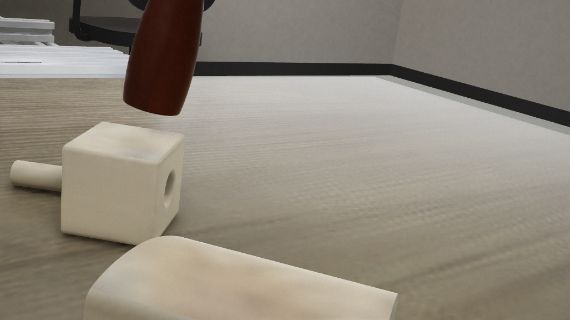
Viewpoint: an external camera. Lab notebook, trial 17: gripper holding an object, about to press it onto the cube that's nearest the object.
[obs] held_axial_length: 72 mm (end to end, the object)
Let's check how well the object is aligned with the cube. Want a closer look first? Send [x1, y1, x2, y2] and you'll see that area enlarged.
[0, 0, 320, 320]
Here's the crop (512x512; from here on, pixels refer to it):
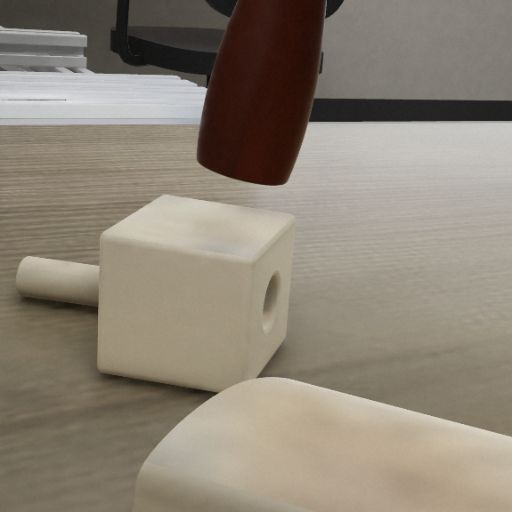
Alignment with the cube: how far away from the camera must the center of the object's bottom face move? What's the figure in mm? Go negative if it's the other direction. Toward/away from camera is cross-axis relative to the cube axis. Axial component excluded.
4.9
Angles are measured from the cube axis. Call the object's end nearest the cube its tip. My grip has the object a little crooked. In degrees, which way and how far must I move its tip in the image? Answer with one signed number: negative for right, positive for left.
-10°
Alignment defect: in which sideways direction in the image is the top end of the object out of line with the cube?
Right
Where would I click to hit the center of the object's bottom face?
[241, 172]
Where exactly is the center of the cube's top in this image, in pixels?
[204, 220]
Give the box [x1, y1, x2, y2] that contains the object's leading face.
[194, 157, 287, 187]
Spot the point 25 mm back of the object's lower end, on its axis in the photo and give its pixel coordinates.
[274, 41]
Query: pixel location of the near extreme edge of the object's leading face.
[242, 182]
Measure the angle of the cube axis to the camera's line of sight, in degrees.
74°
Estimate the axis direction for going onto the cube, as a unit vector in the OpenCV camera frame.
[-0.13, 0.95, 0.29]
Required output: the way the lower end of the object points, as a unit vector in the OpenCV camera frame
[-0.28, 0.93, 0.22]
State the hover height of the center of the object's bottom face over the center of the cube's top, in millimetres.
11.4 mm
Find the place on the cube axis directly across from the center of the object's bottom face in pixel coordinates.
[208, 163]
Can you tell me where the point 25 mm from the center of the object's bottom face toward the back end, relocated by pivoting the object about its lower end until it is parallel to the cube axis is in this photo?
[251, 37]
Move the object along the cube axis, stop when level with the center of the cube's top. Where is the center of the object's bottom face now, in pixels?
[237, 230]
